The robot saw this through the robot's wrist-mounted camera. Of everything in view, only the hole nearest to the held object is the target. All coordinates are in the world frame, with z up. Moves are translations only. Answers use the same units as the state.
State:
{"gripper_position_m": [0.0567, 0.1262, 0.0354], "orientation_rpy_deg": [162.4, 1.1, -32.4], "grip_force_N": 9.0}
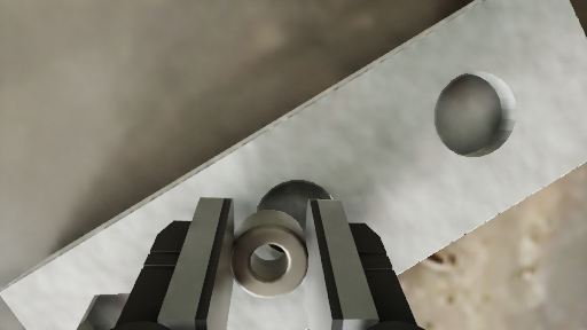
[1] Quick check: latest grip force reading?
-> 9.0 N

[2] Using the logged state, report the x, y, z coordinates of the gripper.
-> [0.0567, 0.1262, 0.0354]
